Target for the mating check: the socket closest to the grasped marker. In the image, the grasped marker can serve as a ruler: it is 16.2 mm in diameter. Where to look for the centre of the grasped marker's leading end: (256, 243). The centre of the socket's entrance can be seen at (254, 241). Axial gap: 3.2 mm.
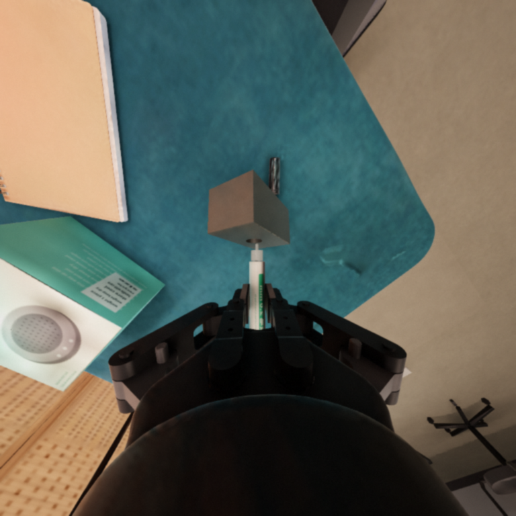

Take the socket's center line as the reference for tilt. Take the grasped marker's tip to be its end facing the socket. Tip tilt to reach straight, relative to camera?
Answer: 6° away from the camera.

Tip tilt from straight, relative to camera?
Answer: 6° toward the camera.

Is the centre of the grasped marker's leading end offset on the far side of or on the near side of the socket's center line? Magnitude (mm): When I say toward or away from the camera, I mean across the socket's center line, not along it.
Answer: Hard to tell from this view: probably between 17.0 mm to the near side and 0.0 mm. I'd look again from closer, or from another side.

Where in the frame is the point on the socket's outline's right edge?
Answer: (262, 240)

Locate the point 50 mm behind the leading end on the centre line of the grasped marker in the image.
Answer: (257, 291)

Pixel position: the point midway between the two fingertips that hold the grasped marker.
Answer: (257, 295)

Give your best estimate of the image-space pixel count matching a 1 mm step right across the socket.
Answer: 0.9

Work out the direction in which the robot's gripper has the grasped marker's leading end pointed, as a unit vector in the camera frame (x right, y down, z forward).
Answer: [-0.01, -1.00, 0.06]

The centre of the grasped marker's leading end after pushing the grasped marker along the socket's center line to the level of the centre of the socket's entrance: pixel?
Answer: (256, 240)

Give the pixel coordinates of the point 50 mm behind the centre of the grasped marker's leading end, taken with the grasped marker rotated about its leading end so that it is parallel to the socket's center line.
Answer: (257, 292)
